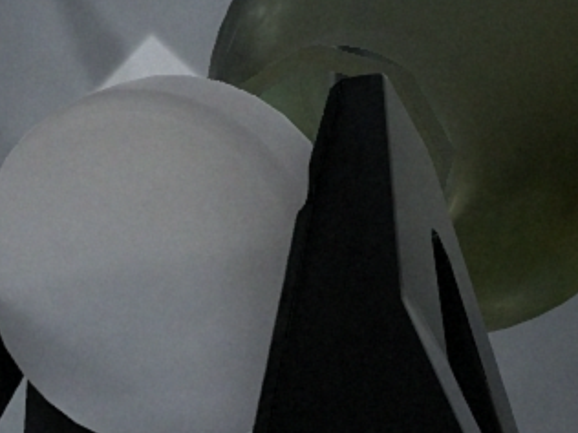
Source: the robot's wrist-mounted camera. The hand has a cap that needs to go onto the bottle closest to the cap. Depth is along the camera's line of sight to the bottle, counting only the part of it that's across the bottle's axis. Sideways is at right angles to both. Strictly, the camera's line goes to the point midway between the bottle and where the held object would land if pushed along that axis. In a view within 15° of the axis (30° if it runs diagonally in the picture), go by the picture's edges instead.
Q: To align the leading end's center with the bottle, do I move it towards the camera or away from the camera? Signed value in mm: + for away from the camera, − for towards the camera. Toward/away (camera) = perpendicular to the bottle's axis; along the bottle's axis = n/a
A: -7.6
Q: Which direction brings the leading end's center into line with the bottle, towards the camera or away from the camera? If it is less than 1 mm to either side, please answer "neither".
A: towards
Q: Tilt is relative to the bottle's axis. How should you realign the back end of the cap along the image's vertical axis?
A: Tilt it up
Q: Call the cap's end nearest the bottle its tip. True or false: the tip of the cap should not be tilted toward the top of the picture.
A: True
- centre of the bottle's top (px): (315, 173)
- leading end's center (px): (187, 243)
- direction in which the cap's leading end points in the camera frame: [0.38, -0.21, 0.90]
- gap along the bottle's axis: 20.2 mm
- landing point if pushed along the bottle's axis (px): (254, 204)
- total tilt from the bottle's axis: 4°
